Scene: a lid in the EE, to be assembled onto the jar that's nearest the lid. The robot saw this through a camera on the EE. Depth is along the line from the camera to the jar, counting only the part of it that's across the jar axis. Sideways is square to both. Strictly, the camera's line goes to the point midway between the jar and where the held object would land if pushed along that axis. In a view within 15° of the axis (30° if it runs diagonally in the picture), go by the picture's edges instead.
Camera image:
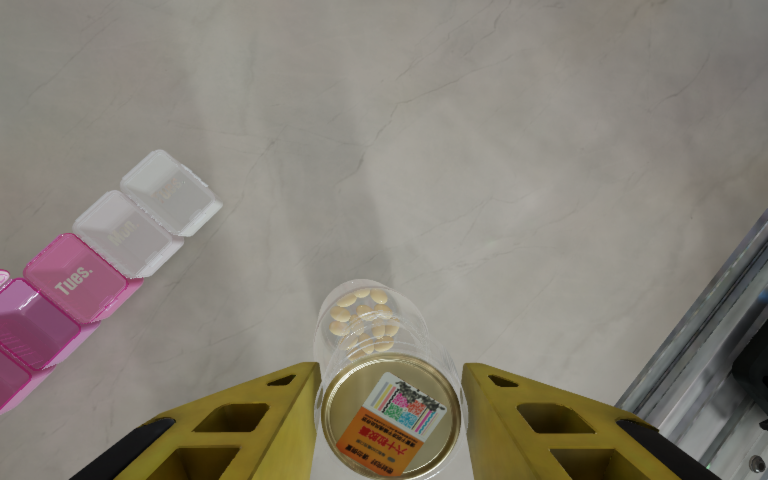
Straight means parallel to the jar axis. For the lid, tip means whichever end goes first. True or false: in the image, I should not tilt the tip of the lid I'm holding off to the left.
False
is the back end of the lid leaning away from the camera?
yes
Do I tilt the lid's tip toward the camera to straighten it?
No.
